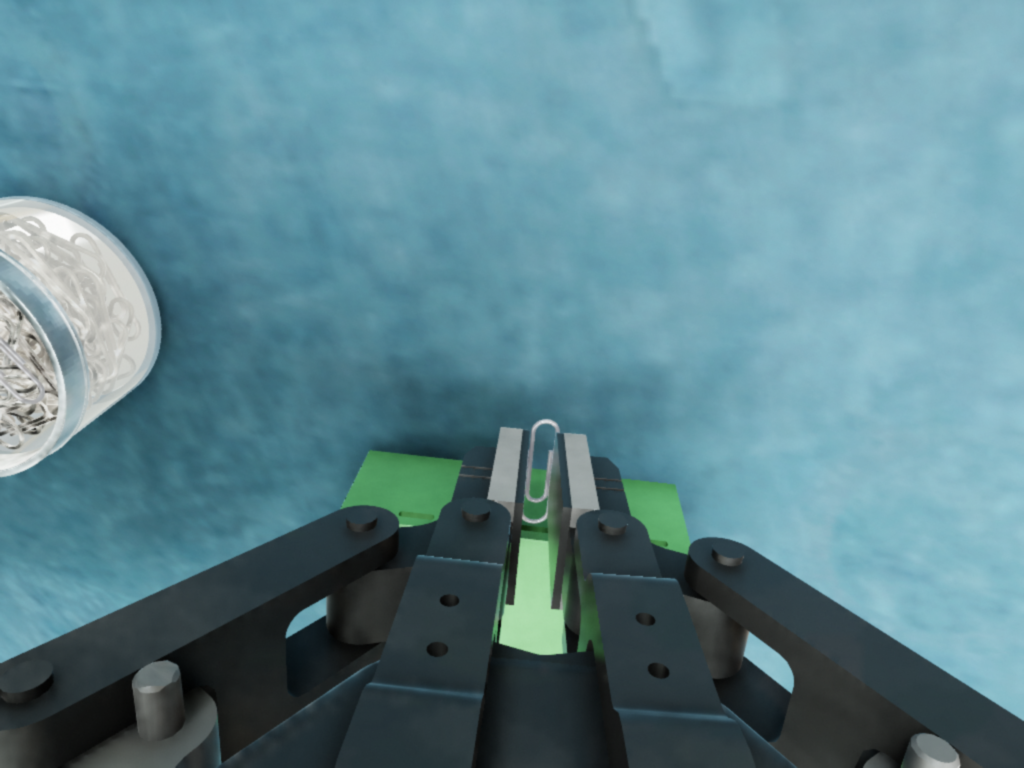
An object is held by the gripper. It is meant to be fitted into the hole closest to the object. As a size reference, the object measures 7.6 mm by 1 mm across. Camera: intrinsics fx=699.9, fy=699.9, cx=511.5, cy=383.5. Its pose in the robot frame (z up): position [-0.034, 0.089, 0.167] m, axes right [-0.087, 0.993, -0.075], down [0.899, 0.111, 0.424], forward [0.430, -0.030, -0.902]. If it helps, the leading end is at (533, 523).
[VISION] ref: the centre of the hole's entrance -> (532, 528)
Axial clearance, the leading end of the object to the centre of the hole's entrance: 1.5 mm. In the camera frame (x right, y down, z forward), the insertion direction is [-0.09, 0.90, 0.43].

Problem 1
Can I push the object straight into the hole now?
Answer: Not yet. Twist the object 7.7° clockwise, as seen from its rear end. Then push it straight in.
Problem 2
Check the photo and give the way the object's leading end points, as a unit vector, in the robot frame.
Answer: [1.00, 0.01, -0.01]
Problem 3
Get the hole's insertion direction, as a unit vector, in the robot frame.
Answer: [1.00, 0.00, 0.00]
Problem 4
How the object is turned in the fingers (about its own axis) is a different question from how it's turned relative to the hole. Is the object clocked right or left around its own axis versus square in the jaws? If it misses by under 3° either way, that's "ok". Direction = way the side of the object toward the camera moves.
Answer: Right
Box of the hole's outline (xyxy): [514, 524, 550, 533]
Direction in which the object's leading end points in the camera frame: [-0.07, 0.90, 0.44]
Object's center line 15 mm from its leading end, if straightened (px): (539, 471)
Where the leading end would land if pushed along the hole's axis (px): (532, 528)
